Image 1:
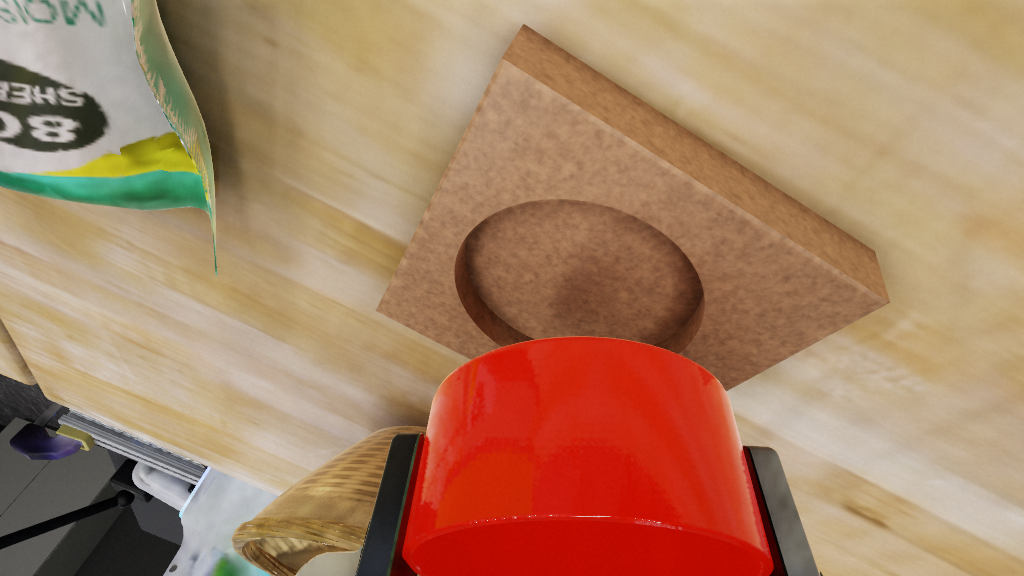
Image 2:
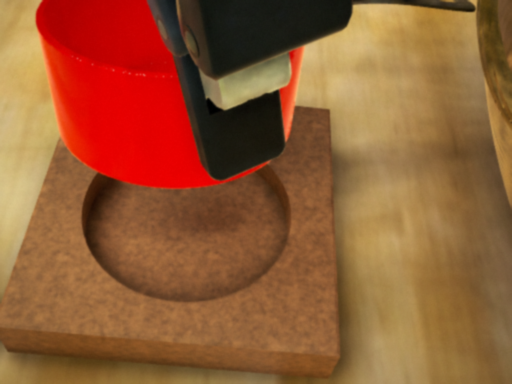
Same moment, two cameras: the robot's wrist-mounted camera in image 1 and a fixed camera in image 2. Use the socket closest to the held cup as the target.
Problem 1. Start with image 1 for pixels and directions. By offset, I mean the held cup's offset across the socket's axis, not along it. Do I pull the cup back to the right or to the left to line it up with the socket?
left
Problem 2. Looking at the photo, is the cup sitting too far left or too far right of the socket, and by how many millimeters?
Too far right, 7.7 mm
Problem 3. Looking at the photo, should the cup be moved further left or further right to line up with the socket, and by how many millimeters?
Further left, 7.7 mm
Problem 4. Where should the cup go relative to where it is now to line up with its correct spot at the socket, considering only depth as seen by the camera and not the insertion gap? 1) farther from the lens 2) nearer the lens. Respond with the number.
1
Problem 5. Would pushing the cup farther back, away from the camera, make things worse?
No
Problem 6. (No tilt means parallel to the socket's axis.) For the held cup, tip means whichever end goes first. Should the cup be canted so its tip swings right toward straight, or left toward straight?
Right
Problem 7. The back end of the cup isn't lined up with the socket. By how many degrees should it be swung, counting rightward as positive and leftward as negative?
-11.8°
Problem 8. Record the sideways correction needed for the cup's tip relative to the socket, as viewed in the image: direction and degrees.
Right, 11.8°
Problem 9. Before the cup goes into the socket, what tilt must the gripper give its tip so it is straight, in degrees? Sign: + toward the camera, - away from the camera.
-3.3°
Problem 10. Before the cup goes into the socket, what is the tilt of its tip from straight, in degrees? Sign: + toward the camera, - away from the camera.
+3.3°
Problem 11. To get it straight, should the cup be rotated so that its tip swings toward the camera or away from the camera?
Away from the camera
